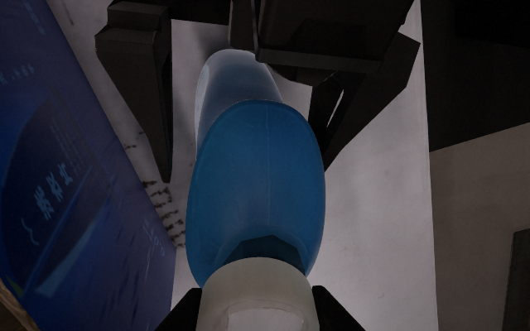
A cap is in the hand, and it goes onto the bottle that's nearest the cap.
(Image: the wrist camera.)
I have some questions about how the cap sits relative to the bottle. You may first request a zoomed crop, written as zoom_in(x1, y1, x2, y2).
zoom_in(130, 121, 340, 331)
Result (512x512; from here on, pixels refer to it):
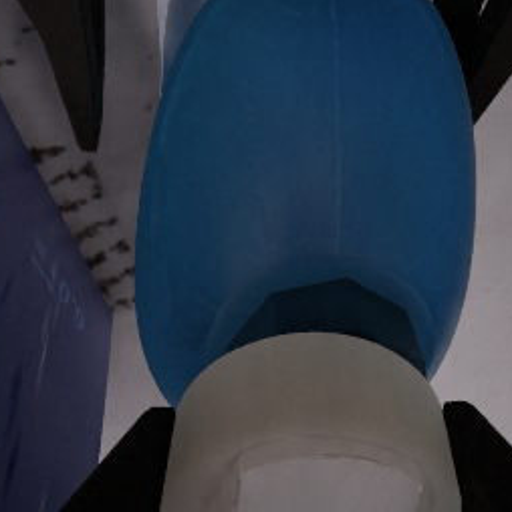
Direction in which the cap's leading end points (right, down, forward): [-0.04, -0.45, 0.89]
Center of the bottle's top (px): (334, 413)
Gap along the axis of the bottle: 8.4 mm

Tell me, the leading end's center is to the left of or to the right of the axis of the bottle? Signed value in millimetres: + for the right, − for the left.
-3.6

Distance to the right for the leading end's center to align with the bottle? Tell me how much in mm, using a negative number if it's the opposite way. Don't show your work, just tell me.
3.6

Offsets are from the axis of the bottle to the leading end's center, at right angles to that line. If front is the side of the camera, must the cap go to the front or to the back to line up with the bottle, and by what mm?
To the back, 5.4 mm.
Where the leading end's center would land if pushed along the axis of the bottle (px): (300, 387)
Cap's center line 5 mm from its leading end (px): (309, 472)

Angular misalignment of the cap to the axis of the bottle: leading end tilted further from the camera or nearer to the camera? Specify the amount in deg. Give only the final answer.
Nearer, 1 degree

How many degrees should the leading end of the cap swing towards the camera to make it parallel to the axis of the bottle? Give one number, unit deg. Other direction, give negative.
-1

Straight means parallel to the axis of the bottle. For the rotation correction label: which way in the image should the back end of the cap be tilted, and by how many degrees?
Right, 6°

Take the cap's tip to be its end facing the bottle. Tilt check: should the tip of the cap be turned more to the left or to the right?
left
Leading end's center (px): (309, 437)
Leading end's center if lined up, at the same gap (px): (345, 464)
